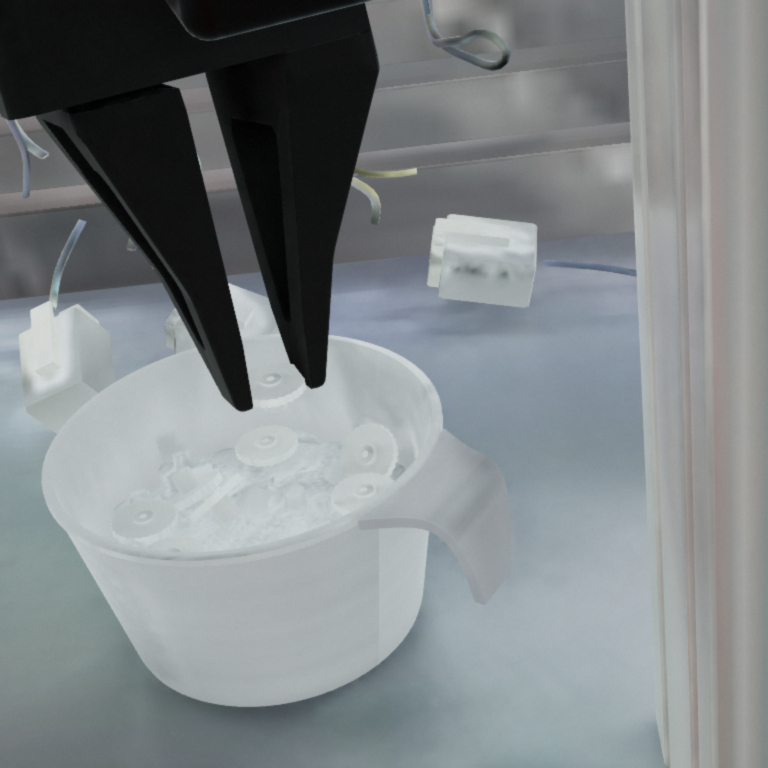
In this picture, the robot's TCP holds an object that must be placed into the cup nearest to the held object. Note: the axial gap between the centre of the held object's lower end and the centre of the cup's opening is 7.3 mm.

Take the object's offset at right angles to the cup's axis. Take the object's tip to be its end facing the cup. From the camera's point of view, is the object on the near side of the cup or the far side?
The near side.
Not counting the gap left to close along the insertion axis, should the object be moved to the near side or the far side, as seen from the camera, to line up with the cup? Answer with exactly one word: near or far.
far
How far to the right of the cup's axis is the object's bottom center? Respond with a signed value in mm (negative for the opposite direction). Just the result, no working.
8.8
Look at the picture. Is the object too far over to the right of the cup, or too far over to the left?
right
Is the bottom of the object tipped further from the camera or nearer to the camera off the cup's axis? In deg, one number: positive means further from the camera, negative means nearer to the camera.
1
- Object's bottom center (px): [275, 406]
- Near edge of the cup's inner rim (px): [262, 543]
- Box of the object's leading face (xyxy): [264, 400, 287, 413]
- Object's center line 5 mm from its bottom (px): [272, 388]
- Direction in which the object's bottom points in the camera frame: [0.12, 0.84, 0.53]
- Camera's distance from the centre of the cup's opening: 33.3 cm
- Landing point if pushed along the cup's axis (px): [281, 433]
